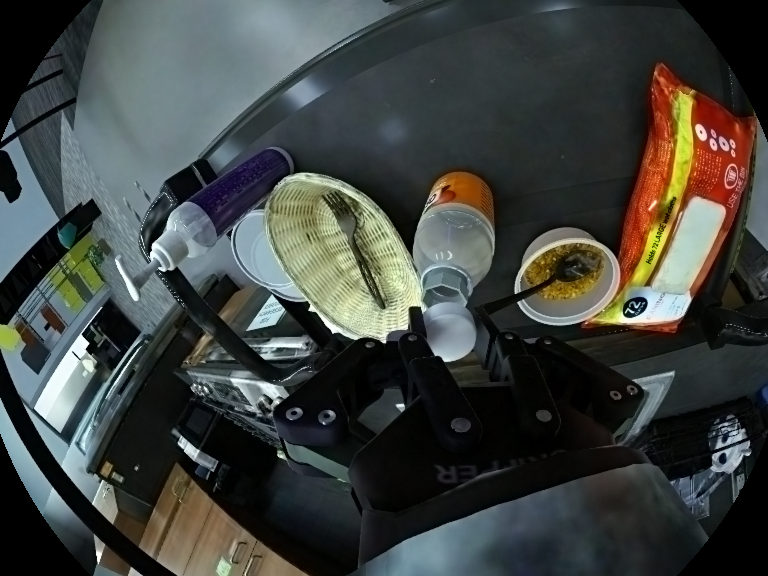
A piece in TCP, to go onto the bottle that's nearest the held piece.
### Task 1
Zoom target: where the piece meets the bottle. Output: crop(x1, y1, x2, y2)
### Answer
crop(380, 260, 480, 360)
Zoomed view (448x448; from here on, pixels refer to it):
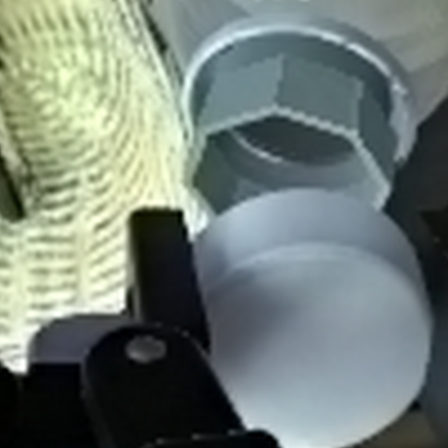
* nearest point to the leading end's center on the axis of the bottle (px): x=274, y=243
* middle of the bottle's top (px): x=285, y=186

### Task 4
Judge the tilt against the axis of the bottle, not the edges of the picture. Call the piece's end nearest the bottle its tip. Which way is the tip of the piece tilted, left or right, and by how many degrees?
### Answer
Left, 11 degrees

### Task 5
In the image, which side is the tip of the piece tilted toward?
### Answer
Left

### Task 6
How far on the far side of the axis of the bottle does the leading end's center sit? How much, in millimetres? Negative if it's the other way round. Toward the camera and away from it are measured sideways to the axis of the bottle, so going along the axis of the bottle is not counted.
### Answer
10.0

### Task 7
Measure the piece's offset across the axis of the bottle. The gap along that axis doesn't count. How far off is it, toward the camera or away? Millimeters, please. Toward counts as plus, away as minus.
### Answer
-10.0 mm
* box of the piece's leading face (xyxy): [169, 187, 420, 394]
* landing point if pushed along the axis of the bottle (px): x=305, y=241
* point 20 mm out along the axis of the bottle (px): x=263, y=302
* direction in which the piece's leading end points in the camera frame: [0.09, -0.47, 0.88]
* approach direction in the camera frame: [0.28, -0.68, 0.68]
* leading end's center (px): x=296, y=297

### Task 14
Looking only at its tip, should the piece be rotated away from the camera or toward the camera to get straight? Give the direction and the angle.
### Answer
Toward the camera, 17°
